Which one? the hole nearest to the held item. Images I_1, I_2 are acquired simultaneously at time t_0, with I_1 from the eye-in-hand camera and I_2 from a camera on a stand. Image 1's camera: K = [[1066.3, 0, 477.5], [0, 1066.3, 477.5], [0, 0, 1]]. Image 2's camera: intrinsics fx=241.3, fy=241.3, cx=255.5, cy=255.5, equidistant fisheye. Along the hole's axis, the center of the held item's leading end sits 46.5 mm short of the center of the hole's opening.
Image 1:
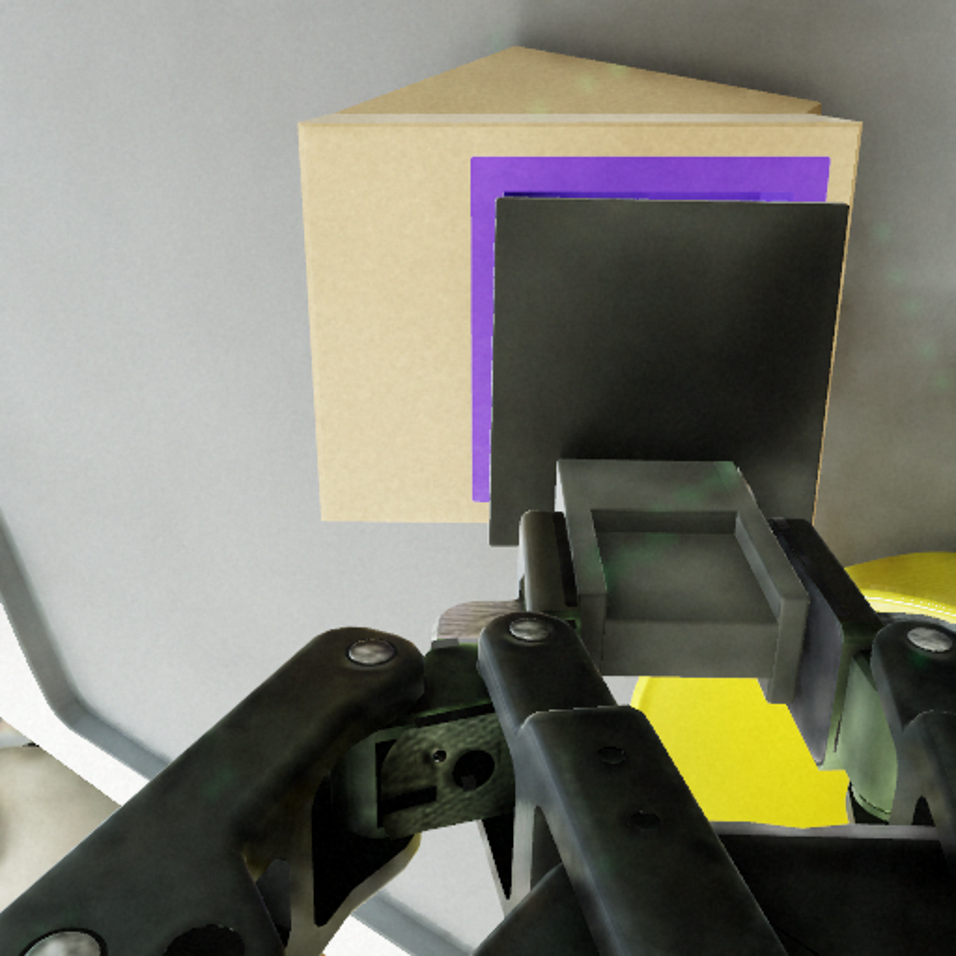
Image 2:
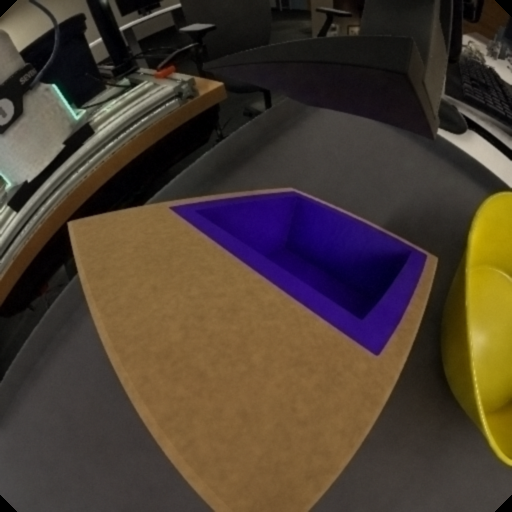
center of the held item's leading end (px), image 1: (656, 375)
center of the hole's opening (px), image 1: (639, 341)
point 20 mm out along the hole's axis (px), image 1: (650, 365)
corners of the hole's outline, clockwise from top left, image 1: (502, 191), (794, 192), (765, 478), (500, 475)
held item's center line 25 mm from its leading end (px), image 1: (679, 423)
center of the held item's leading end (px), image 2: (332, 95)
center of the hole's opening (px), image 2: (317, 231)
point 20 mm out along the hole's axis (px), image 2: (332, 177)
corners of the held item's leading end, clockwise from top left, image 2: (201, 70), (406, 74), (434, 141), (306, 105)
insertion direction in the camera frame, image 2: [-0.16, 0.85, 0.50]
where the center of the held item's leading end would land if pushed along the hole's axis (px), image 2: (301, 226)
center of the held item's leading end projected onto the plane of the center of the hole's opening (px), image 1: (629, 317)
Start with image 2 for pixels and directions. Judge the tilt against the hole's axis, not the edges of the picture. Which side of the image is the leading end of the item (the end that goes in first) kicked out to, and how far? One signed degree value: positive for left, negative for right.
2°
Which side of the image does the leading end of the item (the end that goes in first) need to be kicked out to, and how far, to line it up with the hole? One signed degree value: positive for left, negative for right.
-2°
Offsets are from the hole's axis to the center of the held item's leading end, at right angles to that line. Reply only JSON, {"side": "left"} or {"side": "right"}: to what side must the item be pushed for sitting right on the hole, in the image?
{"side": "right"}
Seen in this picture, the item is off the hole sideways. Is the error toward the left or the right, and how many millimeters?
Toward the left, 5.8 mm
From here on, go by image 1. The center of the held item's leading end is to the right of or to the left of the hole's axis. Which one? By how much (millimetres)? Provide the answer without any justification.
2.4 mm left
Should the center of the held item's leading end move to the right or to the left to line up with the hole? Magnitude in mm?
2.4 mm right
